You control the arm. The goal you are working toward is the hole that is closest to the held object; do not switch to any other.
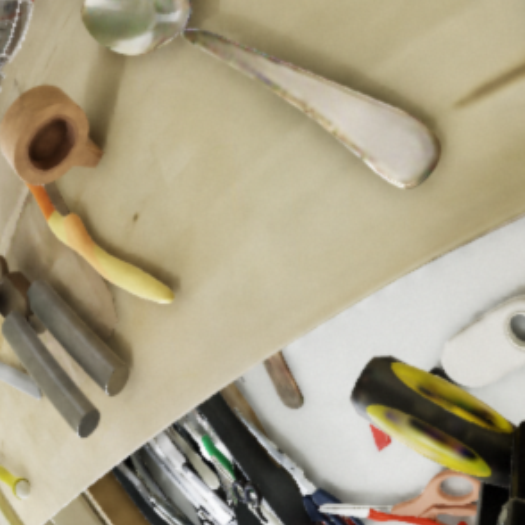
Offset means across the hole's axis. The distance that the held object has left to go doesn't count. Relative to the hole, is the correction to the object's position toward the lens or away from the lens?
Toward the lens

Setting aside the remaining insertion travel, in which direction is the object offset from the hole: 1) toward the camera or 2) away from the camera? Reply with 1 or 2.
2

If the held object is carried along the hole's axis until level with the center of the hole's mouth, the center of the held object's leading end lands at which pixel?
(89, 137)

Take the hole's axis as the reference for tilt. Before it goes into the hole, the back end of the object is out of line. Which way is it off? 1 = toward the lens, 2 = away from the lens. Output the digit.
1

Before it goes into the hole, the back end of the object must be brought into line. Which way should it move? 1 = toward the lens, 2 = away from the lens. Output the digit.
2

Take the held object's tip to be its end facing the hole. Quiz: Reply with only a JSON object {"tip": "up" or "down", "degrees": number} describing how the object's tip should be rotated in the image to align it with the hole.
{"tip": "up", "degrees": 9}

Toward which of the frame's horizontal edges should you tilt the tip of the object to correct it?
Toward the top edge

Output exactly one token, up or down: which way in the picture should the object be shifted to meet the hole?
down

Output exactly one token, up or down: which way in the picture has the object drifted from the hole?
up
